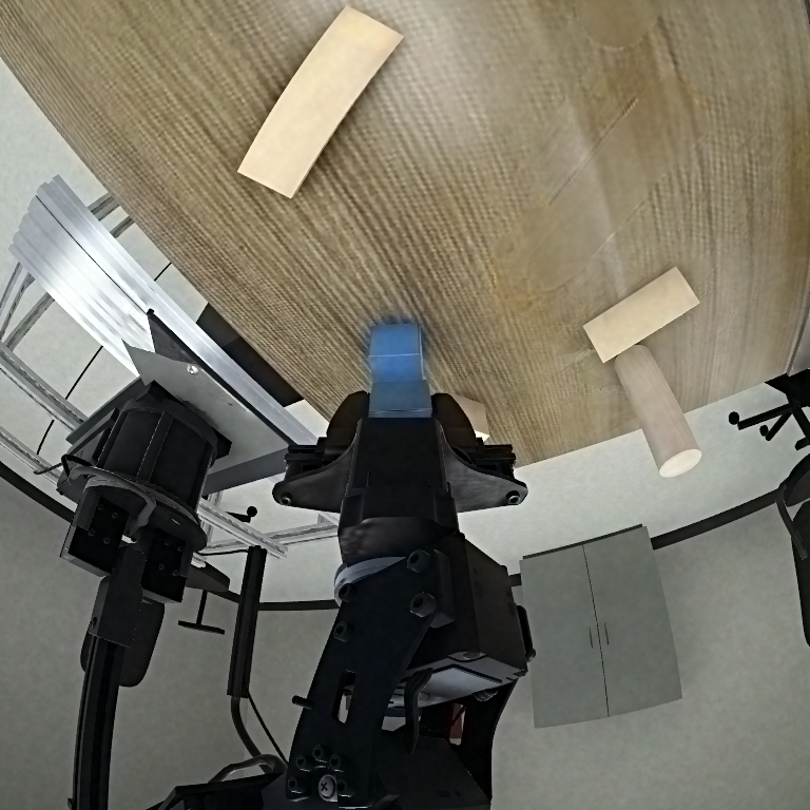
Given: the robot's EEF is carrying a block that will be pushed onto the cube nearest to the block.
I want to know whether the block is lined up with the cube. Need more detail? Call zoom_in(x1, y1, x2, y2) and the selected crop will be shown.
zoom_in(340, 340, 450, 450)
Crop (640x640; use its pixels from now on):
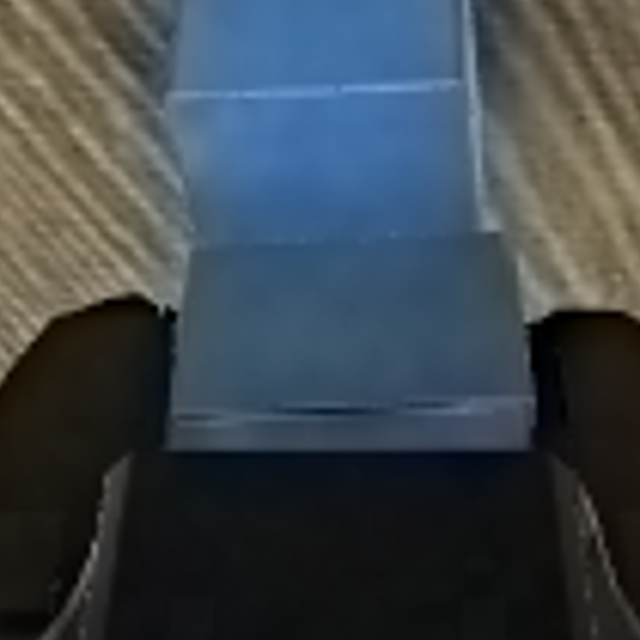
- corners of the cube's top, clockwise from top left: (161, 99), (470, 78), (488, 299), (207, 316)
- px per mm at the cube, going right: 10.0
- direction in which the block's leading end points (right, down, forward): [-0.01, -0.51, 0.86]
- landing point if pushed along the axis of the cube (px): (358, 206)
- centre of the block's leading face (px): (356, 373)

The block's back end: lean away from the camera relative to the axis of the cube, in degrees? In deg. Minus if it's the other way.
-18

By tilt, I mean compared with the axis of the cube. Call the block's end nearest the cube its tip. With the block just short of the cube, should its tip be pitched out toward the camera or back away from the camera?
Out toward the camera
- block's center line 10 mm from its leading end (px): (356, 431)
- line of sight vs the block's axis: 31°

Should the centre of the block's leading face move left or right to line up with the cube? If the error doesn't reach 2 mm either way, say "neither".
left

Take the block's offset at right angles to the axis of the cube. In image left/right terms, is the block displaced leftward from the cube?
No
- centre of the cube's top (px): (331, 203)
